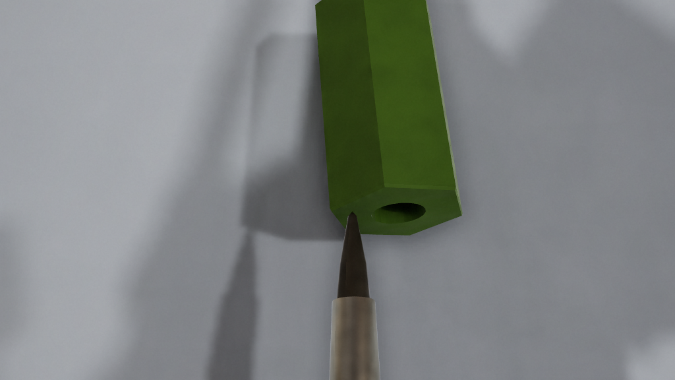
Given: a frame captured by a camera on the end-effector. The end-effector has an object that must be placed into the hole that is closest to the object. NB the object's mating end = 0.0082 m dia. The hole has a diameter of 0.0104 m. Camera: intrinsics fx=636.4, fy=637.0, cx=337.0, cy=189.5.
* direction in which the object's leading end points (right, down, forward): [0.00, -0.92, 0.39]
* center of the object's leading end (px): (352, 211)
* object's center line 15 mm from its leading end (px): (353, 291)
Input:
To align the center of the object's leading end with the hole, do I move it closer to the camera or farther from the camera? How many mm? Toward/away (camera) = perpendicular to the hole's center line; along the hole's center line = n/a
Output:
6.6 mm farther
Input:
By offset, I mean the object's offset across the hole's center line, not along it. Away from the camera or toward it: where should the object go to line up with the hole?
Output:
Away from it
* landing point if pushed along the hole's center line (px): (351, 205)
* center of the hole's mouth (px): (398, 213)
